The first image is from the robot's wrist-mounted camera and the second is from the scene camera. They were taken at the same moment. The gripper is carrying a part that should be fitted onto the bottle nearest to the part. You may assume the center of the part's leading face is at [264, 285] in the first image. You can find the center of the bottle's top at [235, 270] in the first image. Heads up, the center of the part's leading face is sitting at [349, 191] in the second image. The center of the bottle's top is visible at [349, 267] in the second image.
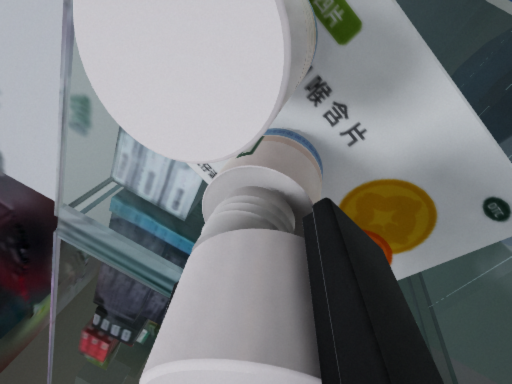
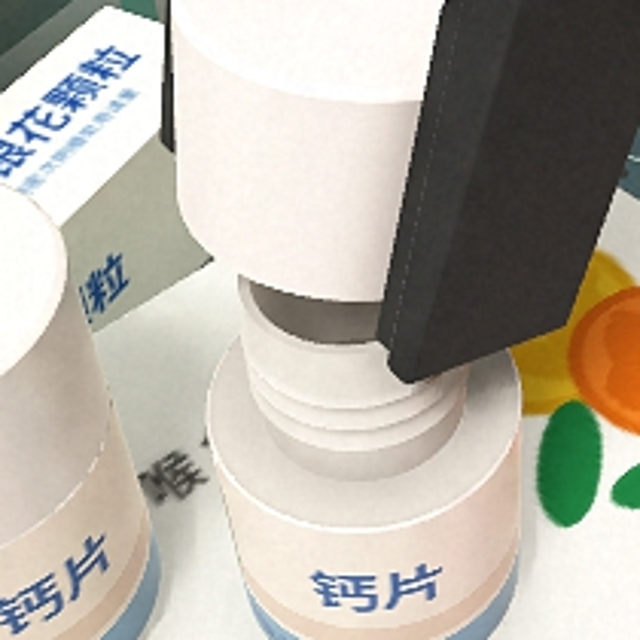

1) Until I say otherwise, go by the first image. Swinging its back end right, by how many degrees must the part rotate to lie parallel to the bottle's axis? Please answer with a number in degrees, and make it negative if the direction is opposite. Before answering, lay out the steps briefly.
Leading end at [264, 285]
20 mm back along its center line: [254, 375]
If it were straight, that would be at [241, 367]
The difference has a component of 15.7 px right
At about 5.27 px/mm, that's 15.7 / 5.27 = 3.0 mm
Its back end leans asin(3.0 / 20) = 9° that way, so its leading end points left
Final answer: -9
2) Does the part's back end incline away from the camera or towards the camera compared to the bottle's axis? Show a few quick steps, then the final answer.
If it were straight, the part would be seen about 51° from end-on
It's seen about 56° from end-on
Its back end leans 56 - 51 = 5° away from the camera, so its leading end points towards the camera
Final answer: away
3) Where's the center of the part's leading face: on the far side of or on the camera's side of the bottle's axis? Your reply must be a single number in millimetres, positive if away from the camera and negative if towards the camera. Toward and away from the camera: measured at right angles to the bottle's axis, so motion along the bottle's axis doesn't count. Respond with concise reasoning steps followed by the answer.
The first image: leading end at [264, 285], bottle at [235, 270]
The second image: leading end at [349, 191], bottle at [349, 267]
Let g be the gap along the axis, d the offset away from the first image's camera, and s the offset to the right in the first image
s ≈ 8.5 mm
In the first image it looks 0.6 mm out along the axis: 0.76 g + 0.64 d - 0.05 s = 0.6
In the second image it looks 1.0 mm across the axis (right is positive): 0.9 d + 0.43 s = 1.0
Solving: g = 3.8 mm, d = -2.9 mm
Final answer: -2.9
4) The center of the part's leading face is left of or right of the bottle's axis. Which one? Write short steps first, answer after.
Leading end at [264, 285], bottle at [235, 270]
Gap along the axis ≈ 3.8 mm
Pushed straight on, it lands at [267, 274]
Its miss has a component of 32.1 px right
Scale that way ≈ 3.77 px/mm
Offset = 32.1 / 3.77 = 8.5 mm
Final answer: right
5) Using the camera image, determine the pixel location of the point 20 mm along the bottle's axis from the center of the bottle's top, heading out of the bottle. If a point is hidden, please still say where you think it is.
[206, 339]
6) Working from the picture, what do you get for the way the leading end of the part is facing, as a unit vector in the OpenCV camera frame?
[0.12, -0.60, 0.79]
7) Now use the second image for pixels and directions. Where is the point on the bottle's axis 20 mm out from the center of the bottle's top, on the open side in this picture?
[335, 137]
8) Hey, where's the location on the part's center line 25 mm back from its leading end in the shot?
[360, 5]
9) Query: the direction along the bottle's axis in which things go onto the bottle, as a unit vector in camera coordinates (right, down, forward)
[0.04, 0.73, 0.68]
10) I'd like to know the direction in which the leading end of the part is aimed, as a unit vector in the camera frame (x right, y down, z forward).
[-0.07, 0.80, 0.59]
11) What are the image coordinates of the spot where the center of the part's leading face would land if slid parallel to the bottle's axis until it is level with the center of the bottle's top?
[352, 213]
